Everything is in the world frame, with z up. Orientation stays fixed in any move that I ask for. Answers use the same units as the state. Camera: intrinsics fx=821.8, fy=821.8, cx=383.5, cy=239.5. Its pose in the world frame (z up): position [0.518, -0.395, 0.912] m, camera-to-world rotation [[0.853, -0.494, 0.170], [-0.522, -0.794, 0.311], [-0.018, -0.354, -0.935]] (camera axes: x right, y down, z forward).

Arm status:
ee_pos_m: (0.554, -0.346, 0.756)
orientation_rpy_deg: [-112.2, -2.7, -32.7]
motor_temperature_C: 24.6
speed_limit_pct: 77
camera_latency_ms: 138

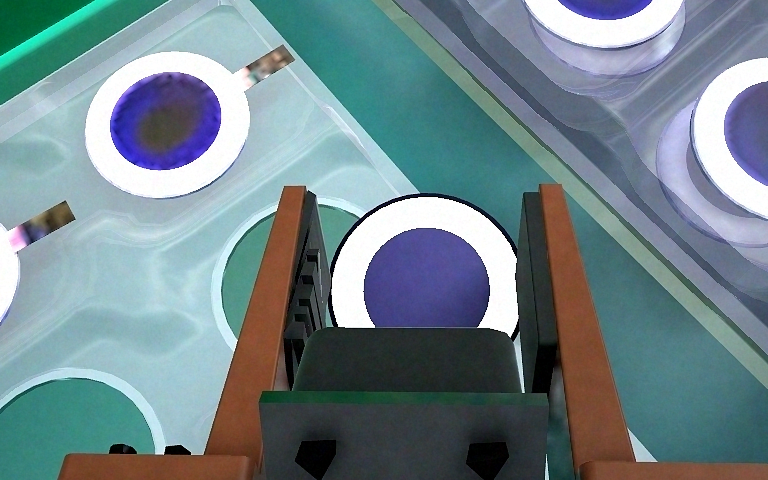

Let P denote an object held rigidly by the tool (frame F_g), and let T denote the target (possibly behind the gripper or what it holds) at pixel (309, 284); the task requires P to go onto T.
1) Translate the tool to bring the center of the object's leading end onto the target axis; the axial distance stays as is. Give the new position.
(0.534, -0.326, 0.756)

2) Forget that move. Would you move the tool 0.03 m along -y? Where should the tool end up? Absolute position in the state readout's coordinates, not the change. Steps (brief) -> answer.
Now at (0.554, -0.346, 0.756)
Move by (0.000, -0.030, 0.000)
x: 0.554 + 0.000 = 0.554
y: -0.346 - 0.030 = -0.376
z: 0.756 + 0.000 = 0.756
Answer: (0.554, -0.376, 0.756)
